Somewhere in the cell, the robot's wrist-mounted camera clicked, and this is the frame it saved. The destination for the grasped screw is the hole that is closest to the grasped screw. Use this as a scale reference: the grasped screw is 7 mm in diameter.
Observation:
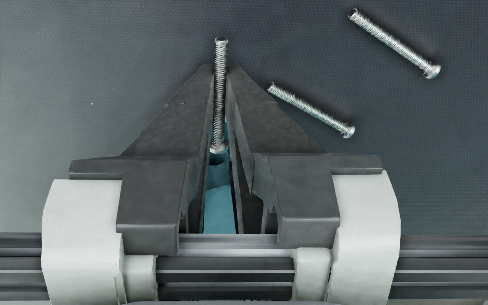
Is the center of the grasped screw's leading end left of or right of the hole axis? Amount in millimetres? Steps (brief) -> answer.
Leading end at (217, 150), hole at (213, 153)
Gap along the axis ≈ 2.4 mm
Pushed straight in, it lands at (217, 154)
Its miss has a component of 4.4 px right
Scale that way ≈ 2.89 px/mm
Offset = 4.4 / 2.89 = 1.5 mm
Final answer: Right, 1.5 mm
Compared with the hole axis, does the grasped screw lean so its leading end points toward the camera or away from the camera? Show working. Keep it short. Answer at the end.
If it were straight, the grasped screw would be seen about 38° from end-on
It's seen about 51° from end-on
Its back end leans 51 - 38 = 13° away from the camera, so its leading end points toward the camera
Final answer: Toward
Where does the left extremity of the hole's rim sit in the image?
(198, 153)
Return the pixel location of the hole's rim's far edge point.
(213, 142)
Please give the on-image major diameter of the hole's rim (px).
29 px
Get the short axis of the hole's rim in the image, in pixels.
23 px
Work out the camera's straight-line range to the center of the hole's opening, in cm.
20.2 cm
